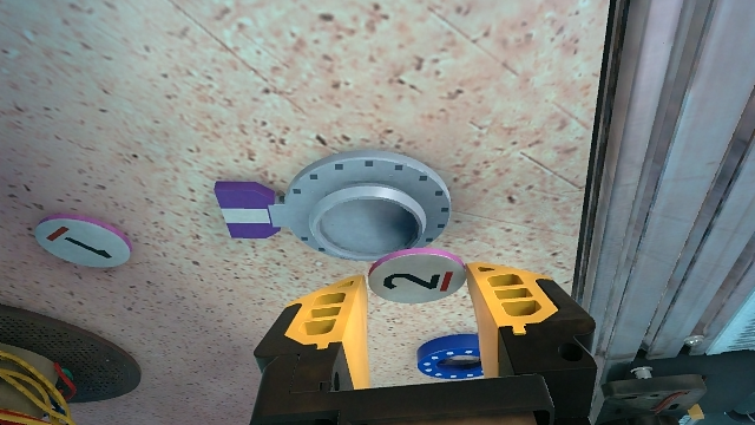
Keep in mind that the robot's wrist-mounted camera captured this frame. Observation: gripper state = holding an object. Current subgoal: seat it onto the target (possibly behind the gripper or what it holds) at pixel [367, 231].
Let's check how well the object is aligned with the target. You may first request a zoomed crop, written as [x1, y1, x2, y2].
[190, 40, 530, 380]
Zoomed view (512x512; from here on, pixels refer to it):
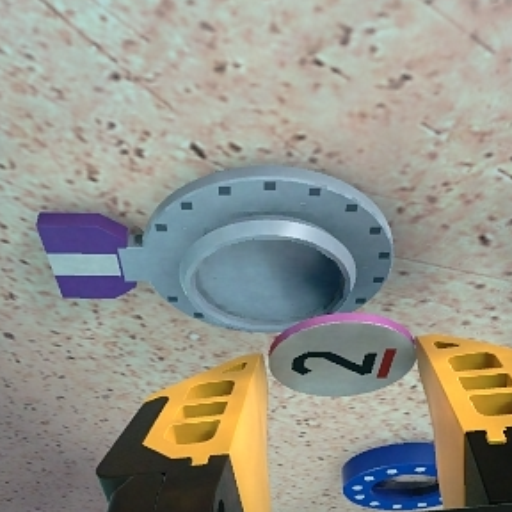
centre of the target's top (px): (267, 288)
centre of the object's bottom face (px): (341, 352)
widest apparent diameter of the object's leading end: 146 px
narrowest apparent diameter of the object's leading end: 74 px
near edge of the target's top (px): (262, 233)
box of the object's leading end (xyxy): [268, 311, 414, 386]
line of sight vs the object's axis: 60 deg
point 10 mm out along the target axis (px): (267, 318)
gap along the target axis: 16.5 mm
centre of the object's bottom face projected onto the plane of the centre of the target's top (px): (337, 302)

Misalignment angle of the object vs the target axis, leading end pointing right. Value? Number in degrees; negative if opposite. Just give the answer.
-1

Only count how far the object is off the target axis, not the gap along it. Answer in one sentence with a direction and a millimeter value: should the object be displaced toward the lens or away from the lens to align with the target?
It should be displaced 8.3 mm toward the lens.
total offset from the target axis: 21.4 mm
